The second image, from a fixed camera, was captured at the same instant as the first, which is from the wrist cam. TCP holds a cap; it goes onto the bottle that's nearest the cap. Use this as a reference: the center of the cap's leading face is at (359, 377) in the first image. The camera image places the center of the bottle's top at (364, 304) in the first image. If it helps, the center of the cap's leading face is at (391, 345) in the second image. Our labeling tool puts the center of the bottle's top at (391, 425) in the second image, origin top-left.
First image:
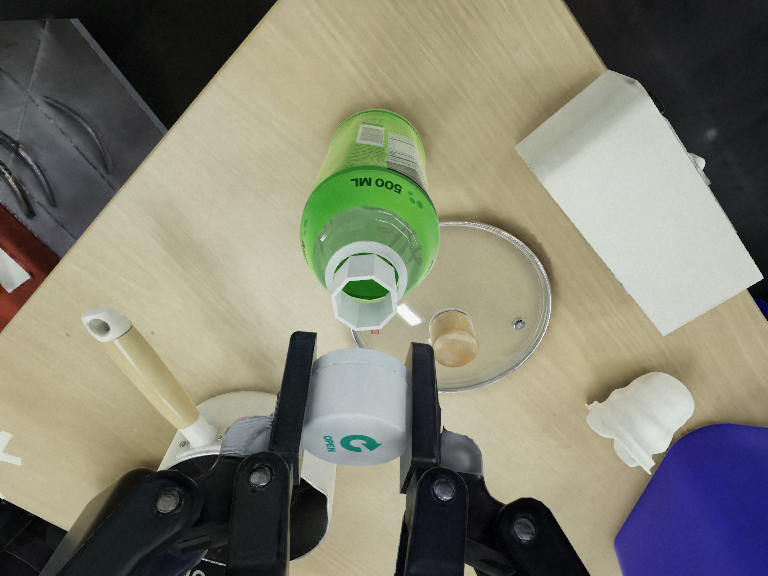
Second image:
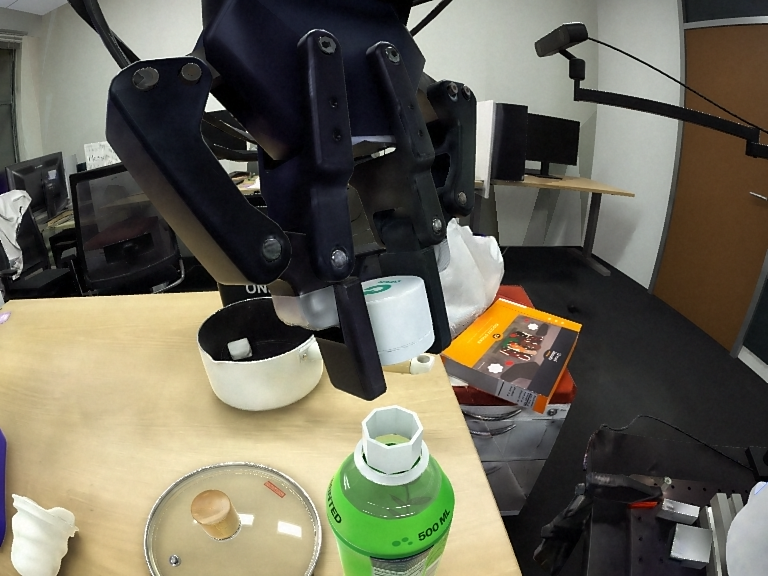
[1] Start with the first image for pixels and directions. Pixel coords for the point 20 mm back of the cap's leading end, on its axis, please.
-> (354, 441)
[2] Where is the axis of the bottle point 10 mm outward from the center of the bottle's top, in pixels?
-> (363, 319)
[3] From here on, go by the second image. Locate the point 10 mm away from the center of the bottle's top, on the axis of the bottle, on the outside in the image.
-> (392, 408)
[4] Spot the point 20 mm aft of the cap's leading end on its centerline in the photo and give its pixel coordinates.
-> (378, 289)
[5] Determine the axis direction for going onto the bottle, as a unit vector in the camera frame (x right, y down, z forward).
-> [0.00, 0.91, 0.42]
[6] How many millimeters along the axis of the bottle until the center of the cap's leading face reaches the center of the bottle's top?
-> 39 mm
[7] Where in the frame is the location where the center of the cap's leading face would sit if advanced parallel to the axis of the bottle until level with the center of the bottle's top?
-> (389, 425)
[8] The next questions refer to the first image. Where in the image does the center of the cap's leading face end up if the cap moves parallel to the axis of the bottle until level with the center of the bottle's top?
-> (365, 306)
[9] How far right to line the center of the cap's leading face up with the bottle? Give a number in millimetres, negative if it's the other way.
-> 0
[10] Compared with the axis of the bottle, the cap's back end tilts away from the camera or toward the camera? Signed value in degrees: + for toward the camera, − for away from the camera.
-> -16.5
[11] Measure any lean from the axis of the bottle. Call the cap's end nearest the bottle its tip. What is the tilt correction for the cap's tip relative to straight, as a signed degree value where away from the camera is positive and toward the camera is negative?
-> +16.5°
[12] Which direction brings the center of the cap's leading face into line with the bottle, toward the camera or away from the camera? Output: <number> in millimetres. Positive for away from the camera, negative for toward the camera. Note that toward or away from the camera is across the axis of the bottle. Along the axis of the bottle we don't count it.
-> -1
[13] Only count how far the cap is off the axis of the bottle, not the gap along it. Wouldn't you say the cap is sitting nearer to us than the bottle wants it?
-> No
